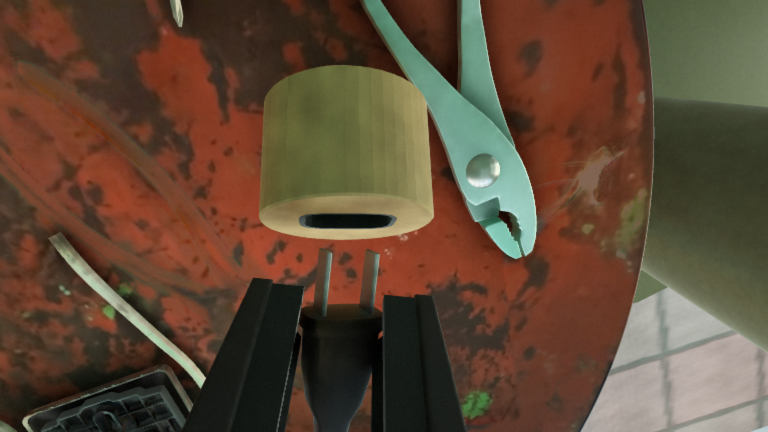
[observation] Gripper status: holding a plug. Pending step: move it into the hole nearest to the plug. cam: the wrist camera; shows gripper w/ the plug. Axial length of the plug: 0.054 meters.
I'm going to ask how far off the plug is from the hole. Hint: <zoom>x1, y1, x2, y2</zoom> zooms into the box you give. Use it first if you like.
<zoom>150, 62, 520, 432</zoom>
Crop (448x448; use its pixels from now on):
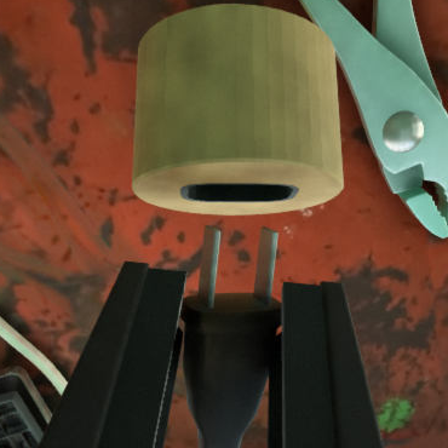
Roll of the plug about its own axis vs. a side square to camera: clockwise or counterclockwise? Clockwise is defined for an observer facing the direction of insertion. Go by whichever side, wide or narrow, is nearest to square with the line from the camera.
Clockwise
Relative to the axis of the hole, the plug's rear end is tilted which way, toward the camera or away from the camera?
Away
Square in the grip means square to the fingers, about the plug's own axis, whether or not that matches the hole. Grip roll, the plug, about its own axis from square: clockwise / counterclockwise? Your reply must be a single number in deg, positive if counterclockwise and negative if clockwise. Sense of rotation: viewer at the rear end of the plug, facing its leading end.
-23
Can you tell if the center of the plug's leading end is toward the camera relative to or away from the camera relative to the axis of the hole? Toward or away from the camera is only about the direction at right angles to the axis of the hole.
Toward
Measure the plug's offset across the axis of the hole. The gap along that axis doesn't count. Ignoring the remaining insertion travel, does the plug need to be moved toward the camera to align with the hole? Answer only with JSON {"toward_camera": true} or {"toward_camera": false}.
{"toward_camera": false}
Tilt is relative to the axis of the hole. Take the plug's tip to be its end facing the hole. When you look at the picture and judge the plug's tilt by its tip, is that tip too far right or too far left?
The tip is too far right.
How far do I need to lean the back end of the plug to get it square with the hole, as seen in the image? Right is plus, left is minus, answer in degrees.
7°
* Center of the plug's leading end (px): [241, 228]
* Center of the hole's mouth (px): [239, 193]
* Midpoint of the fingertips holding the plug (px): [230, 319]
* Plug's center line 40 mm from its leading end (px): [222, 408]
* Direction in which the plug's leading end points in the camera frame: [0.11, -0.99, -0.07]
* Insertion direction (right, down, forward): [-0.03, -0.96, 0.26]
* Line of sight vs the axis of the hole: 75°
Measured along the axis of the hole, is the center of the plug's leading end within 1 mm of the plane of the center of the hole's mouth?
No
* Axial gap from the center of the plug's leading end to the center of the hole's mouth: 9.7 mm
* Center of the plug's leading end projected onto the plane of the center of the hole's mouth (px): [241, 184]
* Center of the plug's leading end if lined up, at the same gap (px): [240, 234]
